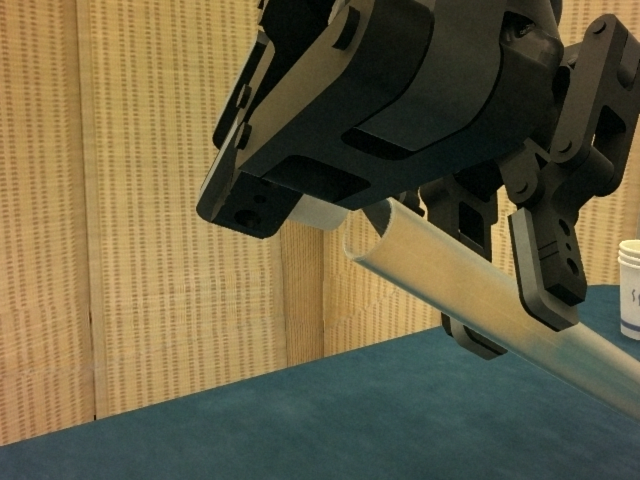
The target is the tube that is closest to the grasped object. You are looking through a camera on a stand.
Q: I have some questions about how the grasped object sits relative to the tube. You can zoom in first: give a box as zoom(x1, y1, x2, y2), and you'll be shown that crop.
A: zoom(280, 120, 430, 270)
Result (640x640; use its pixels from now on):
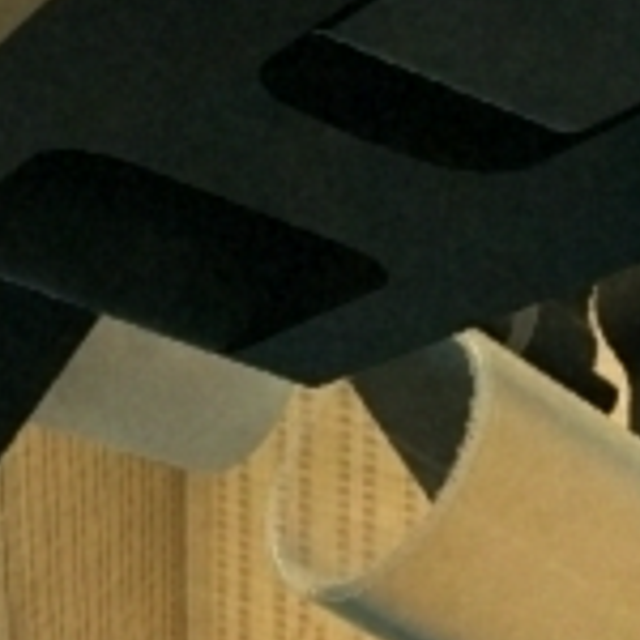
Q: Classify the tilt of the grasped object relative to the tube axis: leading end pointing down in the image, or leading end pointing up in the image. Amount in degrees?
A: Up, 7°
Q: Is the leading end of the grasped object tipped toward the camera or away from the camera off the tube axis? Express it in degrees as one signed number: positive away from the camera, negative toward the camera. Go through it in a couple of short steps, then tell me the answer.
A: Leading end at (257, 374)
10 mm back along its center line: (129, 317)
If it were straight, that would be at (144, 304)
The difference has a component of 7.4 px away from the camera
At about 6.62 px/mm, that's 7.4 / 6.62 = 1.1 mm
Its tail end leans asin(1.1 / 10) = 6° that way, so its leading end points toward the camera
Final answer: -6
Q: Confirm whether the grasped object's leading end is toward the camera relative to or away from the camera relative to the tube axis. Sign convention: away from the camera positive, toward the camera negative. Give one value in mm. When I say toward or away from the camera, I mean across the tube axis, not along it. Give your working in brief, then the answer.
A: Leading end at (257, 374), tube at (367, 450)
Gap along the axis ≈ 5.2 mm
Pushed straight in, it lands at (313, 409)
Its miss has a component of 67.6 px away from the camera
Scale that way ≈ 7.62 px/mm
Offset = 67.6 / 7.62 = 8.9 mm
Final answer: 8.9
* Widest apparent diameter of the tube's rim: 284 px
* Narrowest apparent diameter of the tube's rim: 148 px
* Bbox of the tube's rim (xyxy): [273, 324, 468, 577]
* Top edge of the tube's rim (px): (443, 328)
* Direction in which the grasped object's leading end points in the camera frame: [0.86, 0.36, 0.37]
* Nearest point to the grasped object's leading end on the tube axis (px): (309, 414)
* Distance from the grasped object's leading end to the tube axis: 8.9 mm
